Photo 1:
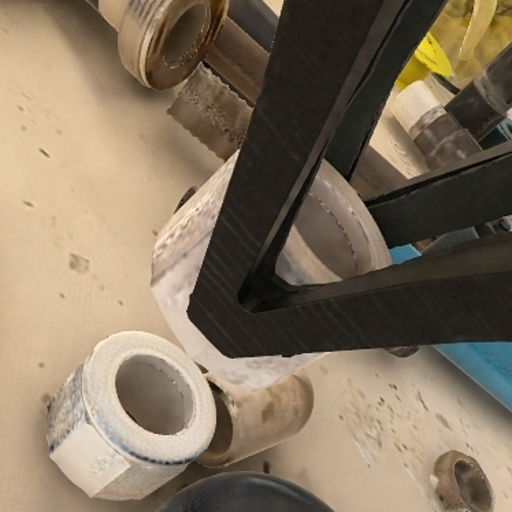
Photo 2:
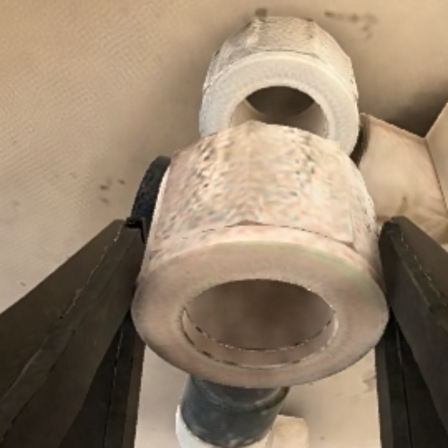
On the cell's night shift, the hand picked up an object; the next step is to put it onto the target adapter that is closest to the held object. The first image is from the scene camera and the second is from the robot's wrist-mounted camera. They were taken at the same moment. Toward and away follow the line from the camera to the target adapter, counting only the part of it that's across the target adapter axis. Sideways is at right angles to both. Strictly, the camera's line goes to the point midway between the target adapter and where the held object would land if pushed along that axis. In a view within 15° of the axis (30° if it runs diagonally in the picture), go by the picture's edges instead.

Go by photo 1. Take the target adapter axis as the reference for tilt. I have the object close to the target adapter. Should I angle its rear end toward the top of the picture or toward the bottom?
Top

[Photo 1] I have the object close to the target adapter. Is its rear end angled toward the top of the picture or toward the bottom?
Bottom

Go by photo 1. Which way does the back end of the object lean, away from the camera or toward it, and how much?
Away from the camera, 2 degrees.

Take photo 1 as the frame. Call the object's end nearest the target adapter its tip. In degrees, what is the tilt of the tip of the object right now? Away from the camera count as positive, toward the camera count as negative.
-2°

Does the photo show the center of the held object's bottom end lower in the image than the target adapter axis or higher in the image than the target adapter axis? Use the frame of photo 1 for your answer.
higher

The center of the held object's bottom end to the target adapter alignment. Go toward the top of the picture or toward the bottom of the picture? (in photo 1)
down
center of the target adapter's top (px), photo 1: (155, 393)
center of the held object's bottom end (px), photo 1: (226, 304)
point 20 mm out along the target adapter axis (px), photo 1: (200, 352)
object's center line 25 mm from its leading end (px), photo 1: (322, 231)
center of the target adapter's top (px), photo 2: (278, 129)
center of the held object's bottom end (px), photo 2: (263, 207)
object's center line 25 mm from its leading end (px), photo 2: (259, 318)
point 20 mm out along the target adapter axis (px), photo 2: (276, 177)
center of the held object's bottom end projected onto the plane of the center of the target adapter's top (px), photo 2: (270, 114)
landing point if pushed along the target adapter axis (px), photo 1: (140, 387)

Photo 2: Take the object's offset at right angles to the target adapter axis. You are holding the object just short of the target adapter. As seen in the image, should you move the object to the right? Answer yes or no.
Yes
